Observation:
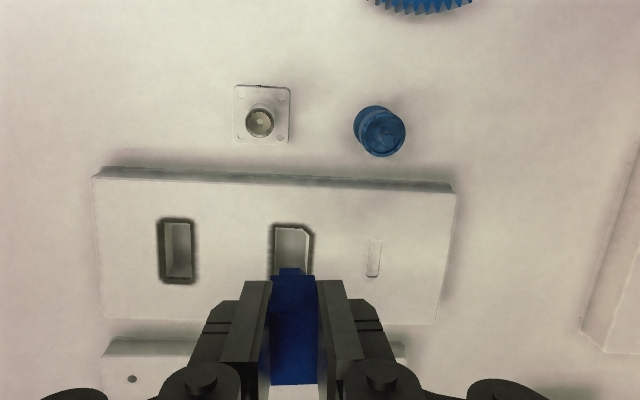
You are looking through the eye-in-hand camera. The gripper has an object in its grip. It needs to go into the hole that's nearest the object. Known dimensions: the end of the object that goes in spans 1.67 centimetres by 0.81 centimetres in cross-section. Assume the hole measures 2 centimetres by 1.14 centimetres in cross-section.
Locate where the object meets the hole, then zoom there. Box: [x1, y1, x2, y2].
[200, 170, 430, 400]
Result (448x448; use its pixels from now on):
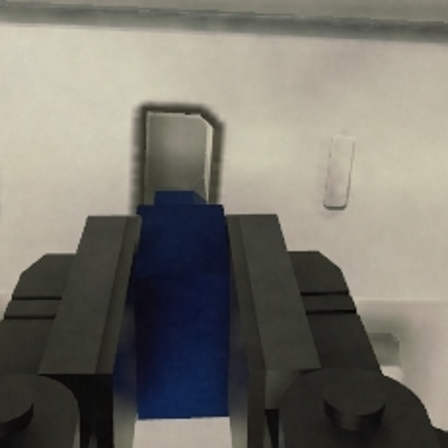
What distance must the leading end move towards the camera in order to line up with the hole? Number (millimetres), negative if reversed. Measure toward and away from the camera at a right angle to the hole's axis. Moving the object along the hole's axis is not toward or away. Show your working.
Leading end at (181,239), hole at (178,167)
Gap along the axis ≈ 19.3 mm
Pushed straight in, it lands at (179,180)
Its miss has a component of 13.4 px farther from the camera
Scale that way ≈ 5.25 px/mm
Offset = 13.4 / 5.25 = 2.6 mm
Final answer: 2.6
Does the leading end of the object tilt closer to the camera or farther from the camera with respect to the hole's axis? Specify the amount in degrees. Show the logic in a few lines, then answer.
If it were straight, the object would be seen about 31° from end-on
It's seen about 31° from end-on
Its rear end leans 31 - 31 = 0°
Final answer: 0 degrees
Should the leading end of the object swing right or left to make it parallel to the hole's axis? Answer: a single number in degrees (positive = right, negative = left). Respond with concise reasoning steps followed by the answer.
Leading end at (181,239)
20 mm back along its center line: (183,321)
If it were straight, that would be at (184,321)
The difference has a component of 1.7 px left
At about 7.83 px/mm, that's 1.7 / 7.83 = 0.2 mm
Its rear end leans asin(0.2 / 20) = 1° that way, so its leading end points right
Final answer: -1
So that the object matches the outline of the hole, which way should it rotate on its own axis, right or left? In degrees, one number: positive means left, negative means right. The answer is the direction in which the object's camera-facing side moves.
-4
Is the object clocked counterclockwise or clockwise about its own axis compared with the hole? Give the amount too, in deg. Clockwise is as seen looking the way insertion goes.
4 degrees counterclockwise
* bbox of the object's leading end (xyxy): [154, 189, 208, 287]
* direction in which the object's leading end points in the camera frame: [-0.07, -0.32, 0.95]
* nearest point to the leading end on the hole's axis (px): (180,224)
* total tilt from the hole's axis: 1 degree
